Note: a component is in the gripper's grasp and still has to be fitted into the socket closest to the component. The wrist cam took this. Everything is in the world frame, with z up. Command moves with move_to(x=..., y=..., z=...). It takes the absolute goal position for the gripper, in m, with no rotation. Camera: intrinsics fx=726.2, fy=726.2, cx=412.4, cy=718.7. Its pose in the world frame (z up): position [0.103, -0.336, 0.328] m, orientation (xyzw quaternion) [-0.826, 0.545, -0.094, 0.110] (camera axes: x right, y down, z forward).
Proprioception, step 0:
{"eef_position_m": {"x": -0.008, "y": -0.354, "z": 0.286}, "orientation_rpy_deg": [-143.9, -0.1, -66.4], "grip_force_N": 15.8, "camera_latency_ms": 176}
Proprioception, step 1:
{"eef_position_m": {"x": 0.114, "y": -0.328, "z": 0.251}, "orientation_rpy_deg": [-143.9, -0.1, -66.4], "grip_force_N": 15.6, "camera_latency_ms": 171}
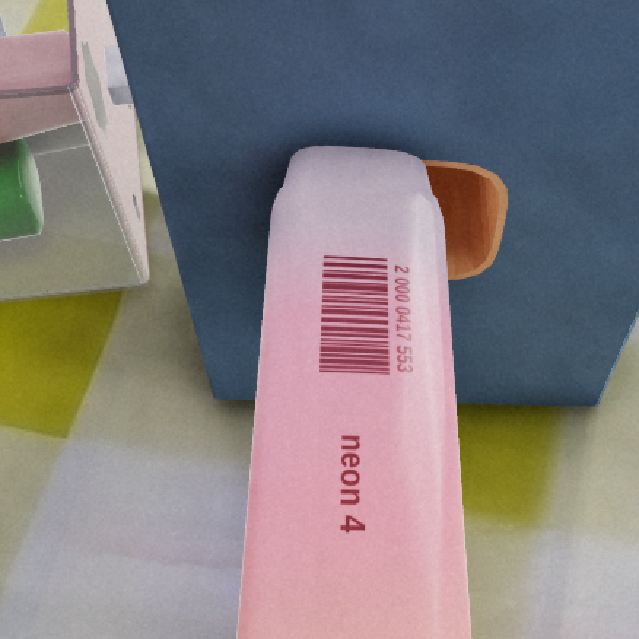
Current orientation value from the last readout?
[-143.9, -0.1, -66.4]
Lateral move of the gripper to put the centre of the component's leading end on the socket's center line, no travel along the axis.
move_to(x=0.117, y=-0.334, z=0.243)
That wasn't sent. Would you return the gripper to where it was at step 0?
move_to(x=-0.008, y=-0.354, z=0.286)
